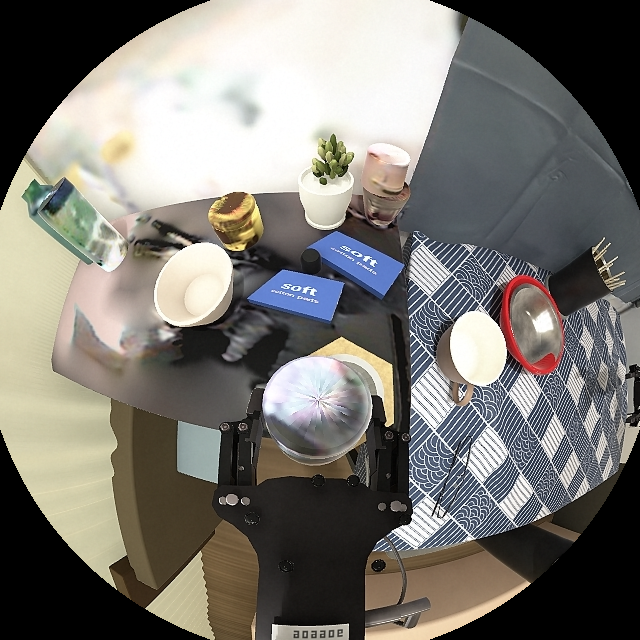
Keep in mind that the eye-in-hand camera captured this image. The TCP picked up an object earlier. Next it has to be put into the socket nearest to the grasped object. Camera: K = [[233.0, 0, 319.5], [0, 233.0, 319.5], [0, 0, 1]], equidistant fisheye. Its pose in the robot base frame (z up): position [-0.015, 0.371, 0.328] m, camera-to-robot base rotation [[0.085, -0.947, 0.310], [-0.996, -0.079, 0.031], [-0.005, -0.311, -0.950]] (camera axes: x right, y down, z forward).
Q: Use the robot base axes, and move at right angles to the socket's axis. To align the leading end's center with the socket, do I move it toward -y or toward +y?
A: -y
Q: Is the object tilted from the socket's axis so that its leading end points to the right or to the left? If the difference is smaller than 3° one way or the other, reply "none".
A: left
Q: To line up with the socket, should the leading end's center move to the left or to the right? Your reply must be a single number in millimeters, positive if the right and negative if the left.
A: 24
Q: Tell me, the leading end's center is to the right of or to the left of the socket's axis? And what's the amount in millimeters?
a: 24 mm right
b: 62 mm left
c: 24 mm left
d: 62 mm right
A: c
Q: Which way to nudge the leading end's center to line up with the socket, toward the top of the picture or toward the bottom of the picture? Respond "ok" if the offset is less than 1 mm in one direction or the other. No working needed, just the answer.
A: up
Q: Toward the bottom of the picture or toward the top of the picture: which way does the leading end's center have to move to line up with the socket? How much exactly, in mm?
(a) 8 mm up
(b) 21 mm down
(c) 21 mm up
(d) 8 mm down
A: c
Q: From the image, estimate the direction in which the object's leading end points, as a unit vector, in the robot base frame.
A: [-0.41, 0.04, -0.91]
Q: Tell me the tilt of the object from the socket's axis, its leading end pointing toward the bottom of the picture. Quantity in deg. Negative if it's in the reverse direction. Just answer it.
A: 24
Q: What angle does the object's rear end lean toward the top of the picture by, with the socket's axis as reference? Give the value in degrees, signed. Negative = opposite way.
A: 24
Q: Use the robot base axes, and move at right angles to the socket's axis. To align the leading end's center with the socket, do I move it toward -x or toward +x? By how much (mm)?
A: 23 mm +x
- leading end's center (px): (314, 425)
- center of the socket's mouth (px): (342, 395)
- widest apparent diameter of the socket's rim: 71 px
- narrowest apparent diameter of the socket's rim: 69 px
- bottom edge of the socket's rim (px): (342, 430)
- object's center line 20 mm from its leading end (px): (315, 416)
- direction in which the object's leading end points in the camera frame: [-0.07, 0.67, 0.74]
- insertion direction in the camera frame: [0.00, 0.31, 0.95]
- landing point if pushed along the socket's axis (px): (315, 419)
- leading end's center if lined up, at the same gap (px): (347, 396)
